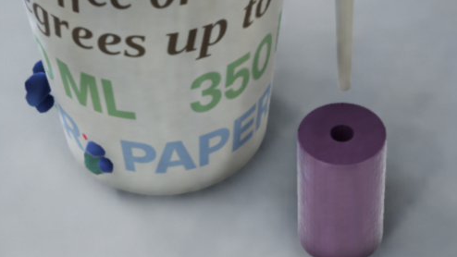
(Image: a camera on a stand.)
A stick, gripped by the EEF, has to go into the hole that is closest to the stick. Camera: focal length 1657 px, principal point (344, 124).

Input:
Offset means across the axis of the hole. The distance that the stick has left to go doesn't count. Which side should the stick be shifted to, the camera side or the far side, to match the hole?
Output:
The camera side, 10.1 mm.
